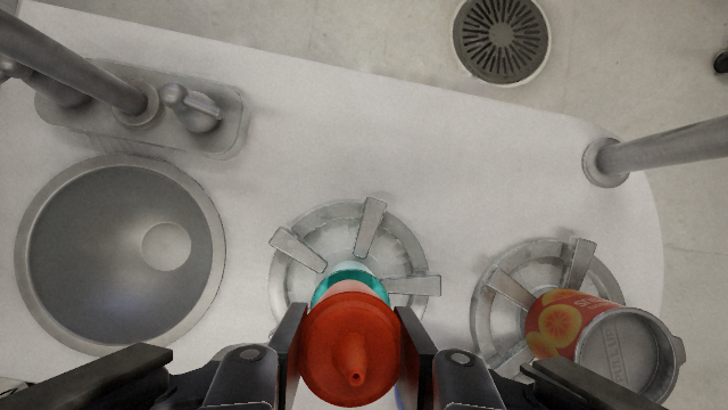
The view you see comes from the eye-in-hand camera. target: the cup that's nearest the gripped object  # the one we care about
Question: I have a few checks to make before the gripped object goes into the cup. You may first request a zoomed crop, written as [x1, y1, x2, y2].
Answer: [240, 160, 490, 410]
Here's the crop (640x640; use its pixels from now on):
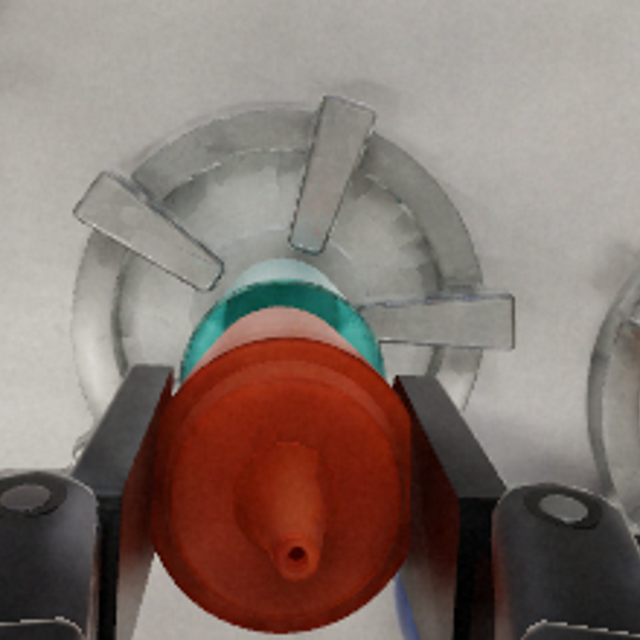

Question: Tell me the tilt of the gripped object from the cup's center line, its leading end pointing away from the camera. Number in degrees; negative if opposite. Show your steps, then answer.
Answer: If it were straight, the gripped object would be seen about 17° from end-on
It's seen about 8° from end-on
Its back end leans 17 - 8 = 9° closer to the camera, so its leading end points farther from the camera
Answer: 9
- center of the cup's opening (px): [283, 382]
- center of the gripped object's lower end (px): [280, 385]
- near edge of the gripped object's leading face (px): [278, 306]
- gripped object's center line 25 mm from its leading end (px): [280, 403]
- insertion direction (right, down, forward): [-0.05, 0.03, 1.00]
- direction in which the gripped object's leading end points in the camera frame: [-0.05, 0.18, 0.98]
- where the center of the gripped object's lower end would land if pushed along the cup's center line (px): [280, 380]
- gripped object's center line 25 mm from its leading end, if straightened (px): [280, 423]
